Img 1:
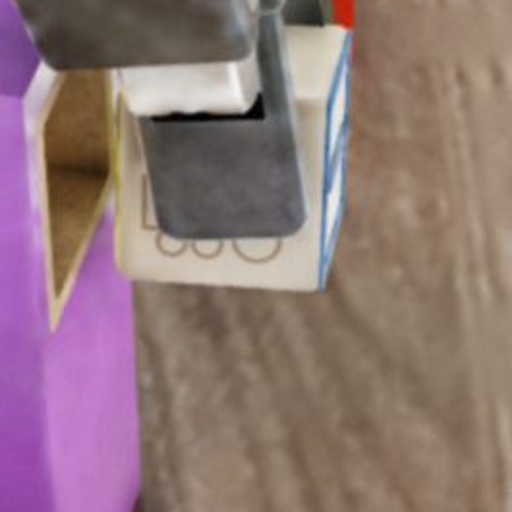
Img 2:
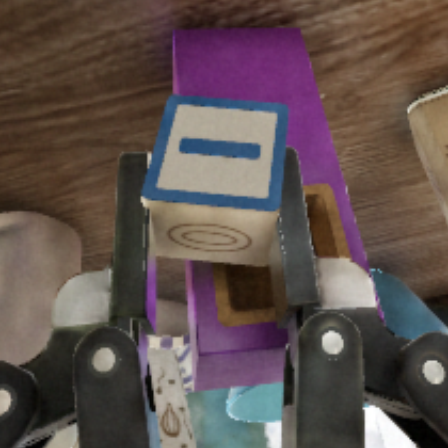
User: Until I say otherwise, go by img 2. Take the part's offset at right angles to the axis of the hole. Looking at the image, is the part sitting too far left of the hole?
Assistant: Yes
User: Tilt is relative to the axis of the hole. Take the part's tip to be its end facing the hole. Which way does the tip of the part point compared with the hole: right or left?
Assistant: Right
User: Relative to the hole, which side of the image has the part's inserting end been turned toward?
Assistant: Right
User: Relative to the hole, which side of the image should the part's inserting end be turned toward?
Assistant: Left
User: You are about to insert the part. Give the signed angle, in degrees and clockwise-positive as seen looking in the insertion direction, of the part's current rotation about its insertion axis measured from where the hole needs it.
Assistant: +14°
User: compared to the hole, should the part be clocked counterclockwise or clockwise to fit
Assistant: counterclockwise
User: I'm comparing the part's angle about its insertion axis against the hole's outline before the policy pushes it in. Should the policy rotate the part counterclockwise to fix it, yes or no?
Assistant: Yes.
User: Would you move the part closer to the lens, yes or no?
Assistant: Yes
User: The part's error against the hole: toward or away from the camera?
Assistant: Away
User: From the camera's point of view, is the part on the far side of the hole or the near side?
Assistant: The far side
